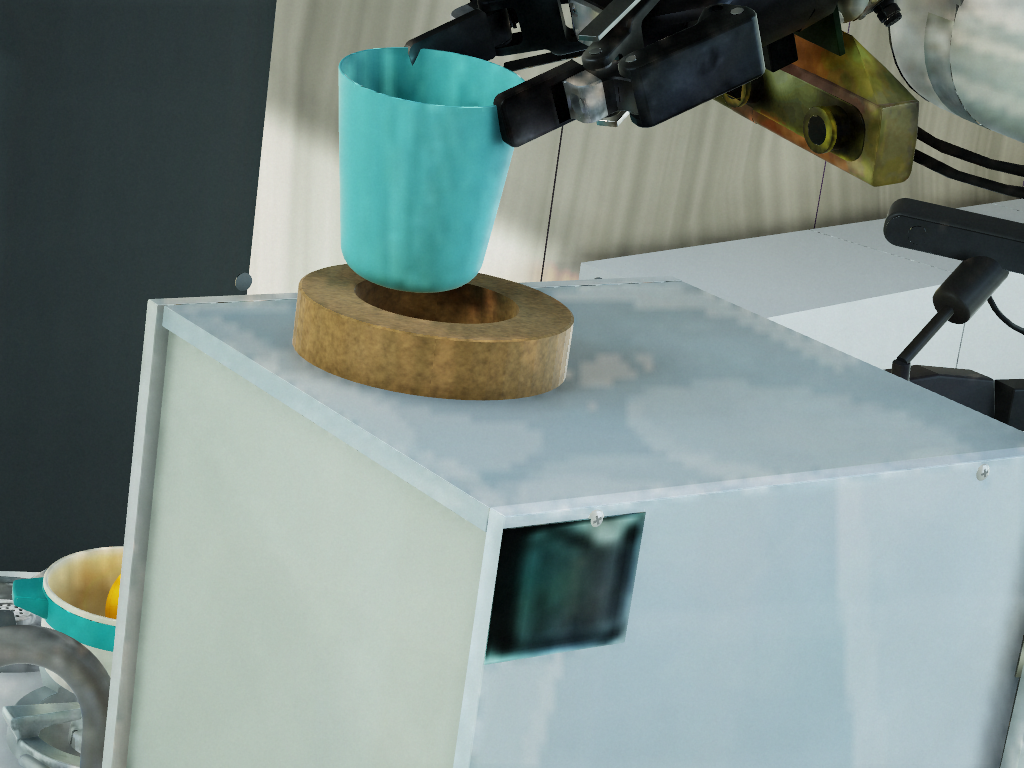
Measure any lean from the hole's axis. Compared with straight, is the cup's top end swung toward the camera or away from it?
The top end is swung toward the camera.
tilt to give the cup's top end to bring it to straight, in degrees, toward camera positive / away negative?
-7°
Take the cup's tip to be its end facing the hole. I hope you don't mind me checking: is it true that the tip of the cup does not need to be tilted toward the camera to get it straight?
No
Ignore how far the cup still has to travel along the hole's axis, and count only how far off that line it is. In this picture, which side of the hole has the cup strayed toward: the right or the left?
It has strayed toward the left.
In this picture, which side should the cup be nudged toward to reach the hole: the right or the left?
It should be nudged toward the right.
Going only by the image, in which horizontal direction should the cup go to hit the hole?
Rightward
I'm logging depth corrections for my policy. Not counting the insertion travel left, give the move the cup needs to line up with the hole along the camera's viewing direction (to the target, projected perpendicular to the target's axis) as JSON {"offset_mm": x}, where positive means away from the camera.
{"offset_mm": -20.6}
